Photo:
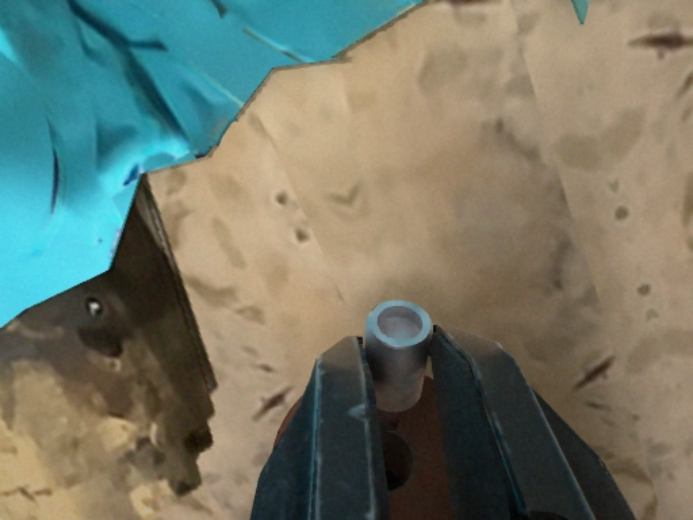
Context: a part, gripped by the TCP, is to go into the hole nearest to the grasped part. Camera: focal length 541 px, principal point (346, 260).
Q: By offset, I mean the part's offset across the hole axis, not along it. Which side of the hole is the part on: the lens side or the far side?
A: the far side
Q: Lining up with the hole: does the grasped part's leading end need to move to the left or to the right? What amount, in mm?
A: 0.2 mm left
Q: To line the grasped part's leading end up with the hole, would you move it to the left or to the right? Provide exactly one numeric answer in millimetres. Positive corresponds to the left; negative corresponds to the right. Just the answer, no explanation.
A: 0.2
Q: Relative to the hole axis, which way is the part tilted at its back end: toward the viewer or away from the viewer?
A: away
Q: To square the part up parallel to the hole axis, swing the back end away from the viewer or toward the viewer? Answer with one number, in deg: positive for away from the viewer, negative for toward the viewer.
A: -5
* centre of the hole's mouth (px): (382, 459)
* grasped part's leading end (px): (386, 429)
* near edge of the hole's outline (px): (379, 490)
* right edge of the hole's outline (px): (413, 464)
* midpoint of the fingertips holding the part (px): (392, 337)
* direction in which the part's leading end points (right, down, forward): [-0.02, 0.74, 0.67]
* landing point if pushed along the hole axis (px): (385, 442)
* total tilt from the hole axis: 5°
